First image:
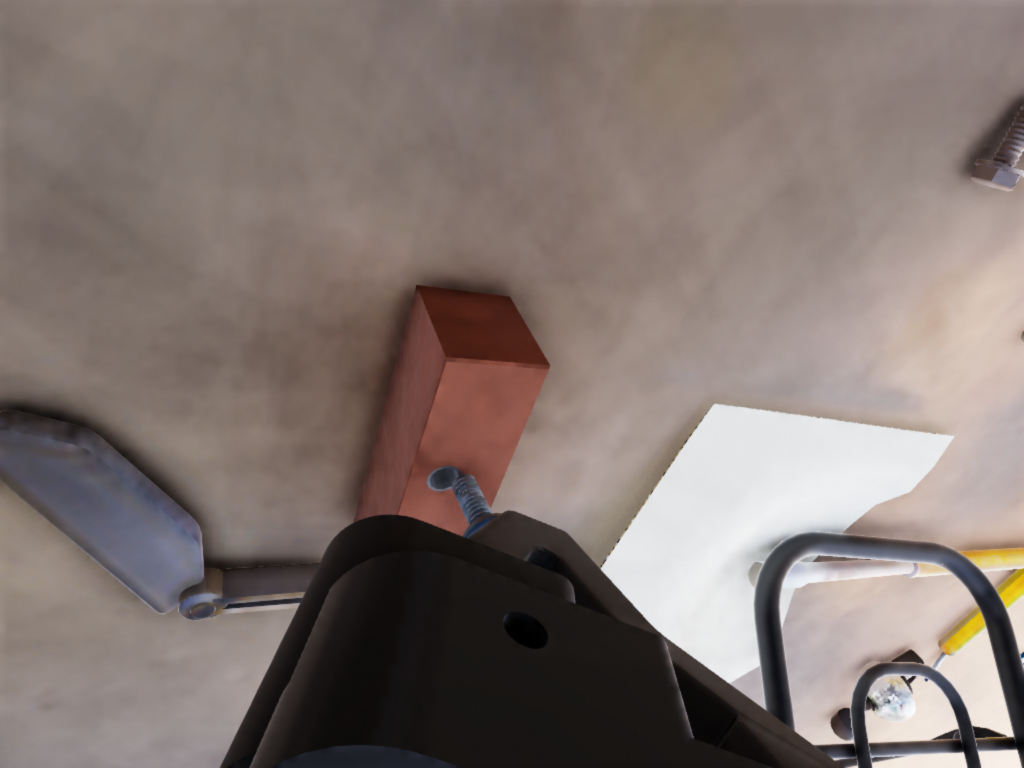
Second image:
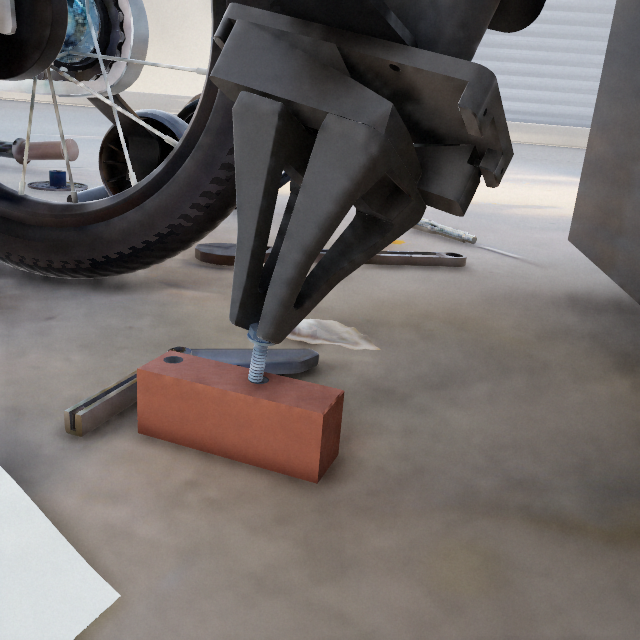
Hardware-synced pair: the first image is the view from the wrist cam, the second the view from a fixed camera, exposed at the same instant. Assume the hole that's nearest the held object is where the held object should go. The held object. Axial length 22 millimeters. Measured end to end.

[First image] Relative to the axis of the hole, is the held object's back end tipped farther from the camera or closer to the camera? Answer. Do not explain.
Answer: Closer
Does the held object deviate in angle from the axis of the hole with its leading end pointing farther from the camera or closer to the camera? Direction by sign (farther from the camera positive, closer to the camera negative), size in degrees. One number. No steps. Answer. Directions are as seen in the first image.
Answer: 6
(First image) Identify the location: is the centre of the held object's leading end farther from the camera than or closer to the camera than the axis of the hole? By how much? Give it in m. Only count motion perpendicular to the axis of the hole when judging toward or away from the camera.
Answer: 0.0016 m farther
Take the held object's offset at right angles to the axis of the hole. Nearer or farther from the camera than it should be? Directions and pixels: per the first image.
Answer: farther
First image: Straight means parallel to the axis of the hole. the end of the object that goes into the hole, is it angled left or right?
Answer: left
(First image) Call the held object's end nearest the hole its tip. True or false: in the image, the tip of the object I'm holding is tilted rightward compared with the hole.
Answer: False
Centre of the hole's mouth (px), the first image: (444, 478)
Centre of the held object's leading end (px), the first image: (463, 484)
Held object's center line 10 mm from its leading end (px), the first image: (477, 512)
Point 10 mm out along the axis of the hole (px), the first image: (454, 511)
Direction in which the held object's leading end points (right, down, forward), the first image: [-0.36, -0.50, 0.79]
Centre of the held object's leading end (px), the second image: (255, 378)
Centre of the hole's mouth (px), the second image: (258, 379)
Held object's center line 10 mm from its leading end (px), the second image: (259, 355)
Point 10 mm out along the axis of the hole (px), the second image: (260, 356)
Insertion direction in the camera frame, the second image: [-0.08, 0.95, 0.32]
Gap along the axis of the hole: 0.0021 m
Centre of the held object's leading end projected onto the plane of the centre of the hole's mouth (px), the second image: (255, 383)
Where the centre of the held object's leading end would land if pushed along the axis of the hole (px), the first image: (461, 477)
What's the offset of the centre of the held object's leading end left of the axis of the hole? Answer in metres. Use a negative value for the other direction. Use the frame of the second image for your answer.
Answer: 0.0014
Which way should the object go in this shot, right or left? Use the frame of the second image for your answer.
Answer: It should go right.
